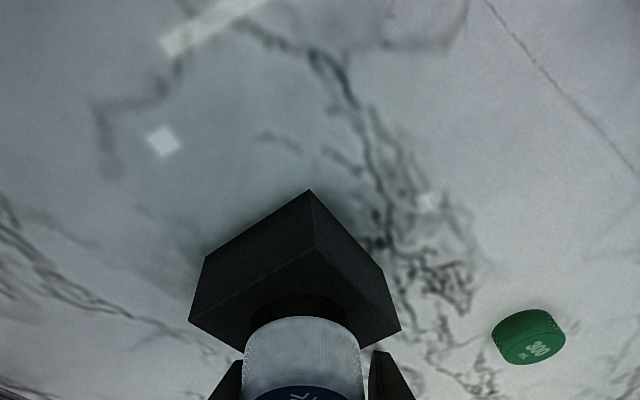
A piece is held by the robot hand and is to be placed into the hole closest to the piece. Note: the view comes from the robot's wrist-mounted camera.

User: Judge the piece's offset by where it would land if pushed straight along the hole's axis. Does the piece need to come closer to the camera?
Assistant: No.

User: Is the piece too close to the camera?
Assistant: Yes.

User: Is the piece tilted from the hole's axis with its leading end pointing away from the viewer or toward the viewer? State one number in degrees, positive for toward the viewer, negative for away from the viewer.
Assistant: -4

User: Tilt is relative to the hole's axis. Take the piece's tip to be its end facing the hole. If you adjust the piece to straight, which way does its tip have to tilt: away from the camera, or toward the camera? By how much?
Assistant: Toward the camera, 4 degrees

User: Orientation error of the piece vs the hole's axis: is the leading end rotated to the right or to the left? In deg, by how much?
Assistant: Right, 4°

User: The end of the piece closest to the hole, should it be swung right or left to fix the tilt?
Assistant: It should be swung left.

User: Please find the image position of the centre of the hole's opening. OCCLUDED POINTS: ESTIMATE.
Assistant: (299, 326)

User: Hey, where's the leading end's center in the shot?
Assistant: (302, 353)

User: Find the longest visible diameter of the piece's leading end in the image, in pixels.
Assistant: 114 px

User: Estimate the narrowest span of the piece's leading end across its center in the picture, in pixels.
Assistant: 70 px

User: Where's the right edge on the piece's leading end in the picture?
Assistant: (359, 352)

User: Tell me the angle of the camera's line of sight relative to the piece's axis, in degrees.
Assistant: 56°

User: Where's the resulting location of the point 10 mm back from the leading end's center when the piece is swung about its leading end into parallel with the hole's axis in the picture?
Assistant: (304, 393)

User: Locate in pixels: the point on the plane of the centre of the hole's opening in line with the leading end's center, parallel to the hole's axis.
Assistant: (300, 309)

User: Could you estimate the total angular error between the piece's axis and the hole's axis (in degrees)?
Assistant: 5°
